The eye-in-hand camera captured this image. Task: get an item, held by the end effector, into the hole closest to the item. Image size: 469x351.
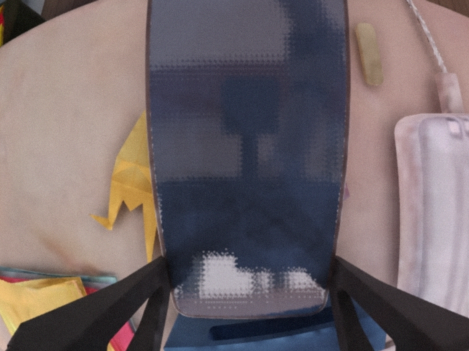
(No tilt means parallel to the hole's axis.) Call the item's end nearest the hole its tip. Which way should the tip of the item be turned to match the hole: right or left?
Right
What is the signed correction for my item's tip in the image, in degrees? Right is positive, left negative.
9°
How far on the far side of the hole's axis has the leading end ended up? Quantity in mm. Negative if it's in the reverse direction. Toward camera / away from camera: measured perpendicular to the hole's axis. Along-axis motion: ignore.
4.6
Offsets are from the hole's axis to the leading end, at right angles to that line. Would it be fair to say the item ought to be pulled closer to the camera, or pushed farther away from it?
pulled
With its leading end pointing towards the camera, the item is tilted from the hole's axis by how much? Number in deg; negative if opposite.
-10
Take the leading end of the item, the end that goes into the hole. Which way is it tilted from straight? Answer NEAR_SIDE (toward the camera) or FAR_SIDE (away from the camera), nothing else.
FAR_SIDE
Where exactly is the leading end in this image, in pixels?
[249, 313]
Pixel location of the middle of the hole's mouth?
[283, 323]
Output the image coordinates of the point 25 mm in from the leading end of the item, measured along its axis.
[249, 277]
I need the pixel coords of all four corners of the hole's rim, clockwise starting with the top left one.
[210, 326], [352, 300], [360, 313], [206, 341]
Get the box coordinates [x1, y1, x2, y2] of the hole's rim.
[206, 300, 360, 341]
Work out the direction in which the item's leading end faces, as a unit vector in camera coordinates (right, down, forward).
[0.00, 0.95, 0.31]
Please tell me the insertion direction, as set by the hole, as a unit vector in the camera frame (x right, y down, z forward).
[0.18, 0.97, 0.15]
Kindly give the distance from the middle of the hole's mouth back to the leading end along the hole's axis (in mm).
7.7
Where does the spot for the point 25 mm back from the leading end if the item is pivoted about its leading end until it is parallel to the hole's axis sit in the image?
[240, 273]
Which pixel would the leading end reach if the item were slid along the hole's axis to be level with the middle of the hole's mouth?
[252, 324]
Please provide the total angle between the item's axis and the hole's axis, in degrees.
14
